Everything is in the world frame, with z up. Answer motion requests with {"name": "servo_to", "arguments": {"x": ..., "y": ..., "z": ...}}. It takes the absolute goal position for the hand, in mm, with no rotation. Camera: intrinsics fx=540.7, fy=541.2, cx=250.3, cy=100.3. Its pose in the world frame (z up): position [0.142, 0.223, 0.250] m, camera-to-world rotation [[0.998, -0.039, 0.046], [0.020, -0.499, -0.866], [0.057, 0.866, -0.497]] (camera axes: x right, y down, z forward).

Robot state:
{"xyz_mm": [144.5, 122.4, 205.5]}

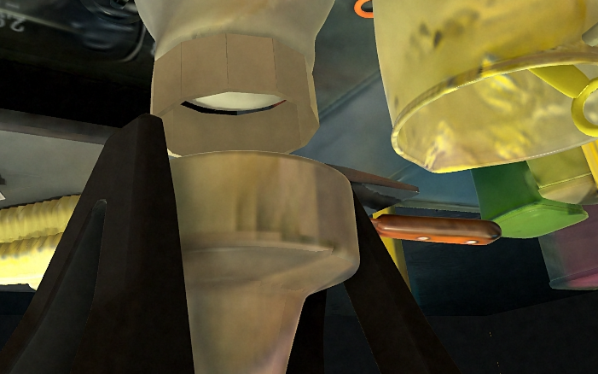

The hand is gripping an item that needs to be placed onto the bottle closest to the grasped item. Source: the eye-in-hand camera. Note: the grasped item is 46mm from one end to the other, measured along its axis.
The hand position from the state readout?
[144.5, 122.4, 205.5]
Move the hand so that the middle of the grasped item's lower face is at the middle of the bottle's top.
{"name": "servo_to", "arguments": {"x": 144.4, "y": 112.3, "z": 187.4}}
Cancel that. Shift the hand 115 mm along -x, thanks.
{"name": "servo_to", "arguments": {"x": 29.5, "y": 122.4, "z": 205.5}}
